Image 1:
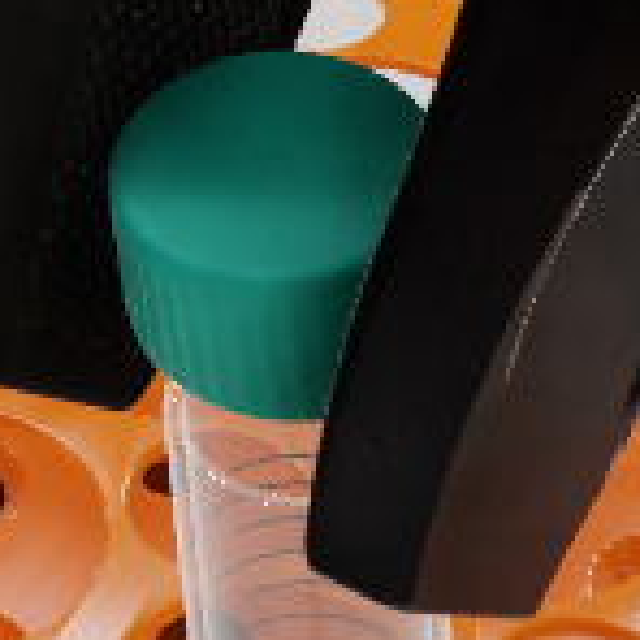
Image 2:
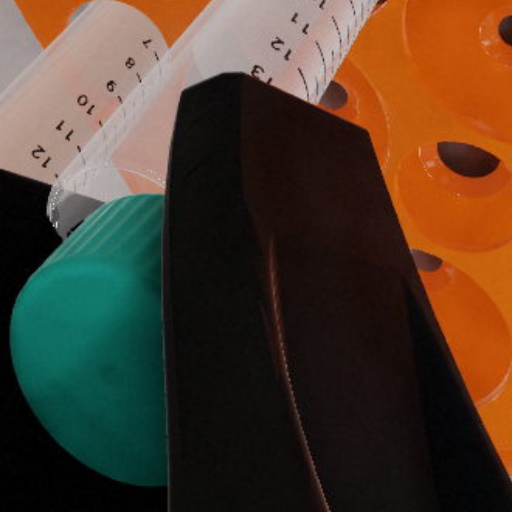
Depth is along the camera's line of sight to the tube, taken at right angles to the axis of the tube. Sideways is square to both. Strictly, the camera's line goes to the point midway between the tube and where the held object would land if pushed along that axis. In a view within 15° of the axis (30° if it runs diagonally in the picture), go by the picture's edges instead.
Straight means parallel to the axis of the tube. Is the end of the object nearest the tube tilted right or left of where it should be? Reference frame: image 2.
right

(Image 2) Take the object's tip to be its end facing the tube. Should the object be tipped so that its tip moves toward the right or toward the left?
Its tip should move toward the left.

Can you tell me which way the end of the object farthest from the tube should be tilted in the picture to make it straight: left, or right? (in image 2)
Right

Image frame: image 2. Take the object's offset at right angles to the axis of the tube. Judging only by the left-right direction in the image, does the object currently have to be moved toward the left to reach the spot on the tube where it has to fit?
Yes

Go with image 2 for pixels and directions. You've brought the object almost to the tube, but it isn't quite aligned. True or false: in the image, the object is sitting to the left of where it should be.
False

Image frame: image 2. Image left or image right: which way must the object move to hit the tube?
Image left

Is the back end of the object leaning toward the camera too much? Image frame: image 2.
Yes
